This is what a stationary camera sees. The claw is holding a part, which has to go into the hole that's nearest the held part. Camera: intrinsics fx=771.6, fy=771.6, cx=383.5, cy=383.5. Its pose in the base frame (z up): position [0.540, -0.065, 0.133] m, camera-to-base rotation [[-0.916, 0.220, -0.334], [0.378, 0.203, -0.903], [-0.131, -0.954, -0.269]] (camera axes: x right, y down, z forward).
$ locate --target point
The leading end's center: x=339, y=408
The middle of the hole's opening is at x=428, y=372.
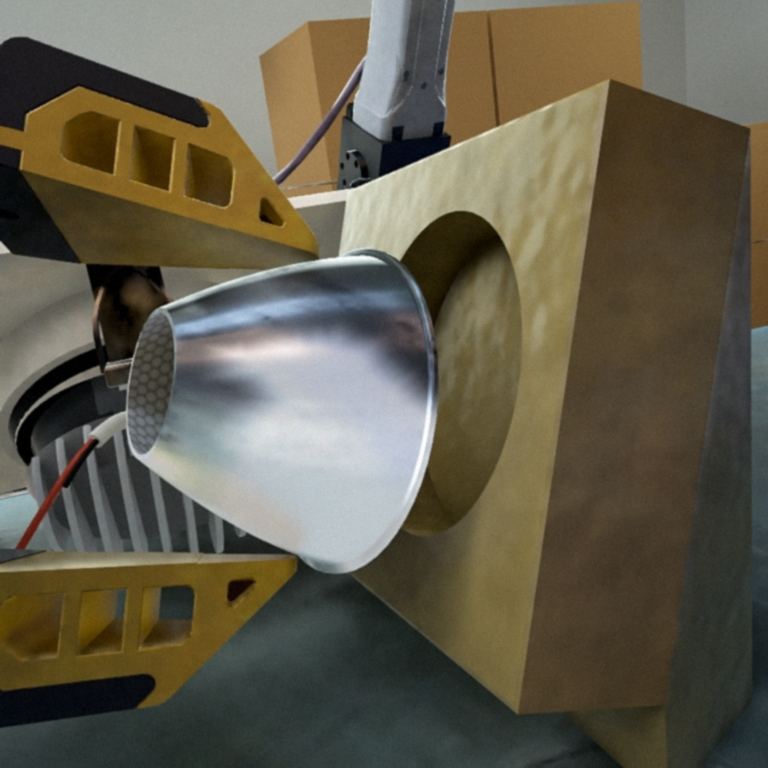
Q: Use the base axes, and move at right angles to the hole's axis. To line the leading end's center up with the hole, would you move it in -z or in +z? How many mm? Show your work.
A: Move down in the image ≈ -11.0 mm, along [0.34, 0.16, -0.93]
Move away from the camera ≈ -7.3 mm, along [0.05, -0.99, -0.15]
z: -11.0 × -0.93 + -7.3 × -0.15 = 11.3 mm
So: 11.3 mm +z
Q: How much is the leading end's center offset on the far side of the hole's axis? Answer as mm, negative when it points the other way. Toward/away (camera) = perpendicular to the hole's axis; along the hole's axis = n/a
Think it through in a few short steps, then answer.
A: Leading end at x=339, y=408, hole at x=428, y=372
Gap along the axis ≈ 18.4 mm
Pushed straight in, it lands at x=409, y=416
Its miss has a component of 13.6 px away from the camera
Scale that way ≈ 1.86 px/mm
Offset = 13.6 / 1.86 = 7.3 mm
So: +7.3
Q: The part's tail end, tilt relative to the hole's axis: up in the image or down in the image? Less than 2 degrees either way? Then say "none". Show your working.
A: Leading end at x=339, y=408
30 mm back along its center line: x=219, y=392
If it were straight, that would be at x=212, y=393
The difference has a component of 2.7 px up in the image
At about 4.61 px/mm, that's 2.7 / 4.61 = 0.6 mm
Its tail end leans asin(0.6 / 30) = 1° that way, so its leading end points down in the image
So: none
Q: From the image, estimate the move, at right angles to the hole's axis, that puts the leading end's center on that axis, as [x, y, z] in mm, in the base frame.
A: [-4.1, 5.4, 11.3]
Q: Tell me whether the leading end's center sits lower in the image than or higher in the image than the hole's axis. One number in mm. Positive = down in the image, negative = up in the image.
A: +11.0
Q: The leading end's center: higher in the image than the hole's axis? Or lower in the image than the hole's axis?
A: lower
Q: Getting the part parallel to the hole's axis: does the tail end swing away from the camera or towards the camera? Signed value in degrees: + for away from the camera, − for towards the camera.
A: +9
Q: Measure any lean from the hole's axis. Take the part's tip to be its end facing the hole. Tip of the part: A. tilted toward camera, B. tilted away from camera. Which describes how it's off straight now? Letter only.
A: B
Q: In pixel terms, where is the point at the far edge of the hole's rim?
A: x=366, y=368
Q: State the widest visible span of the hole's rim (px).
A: 327
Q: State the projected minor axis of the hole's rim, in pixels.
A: 152
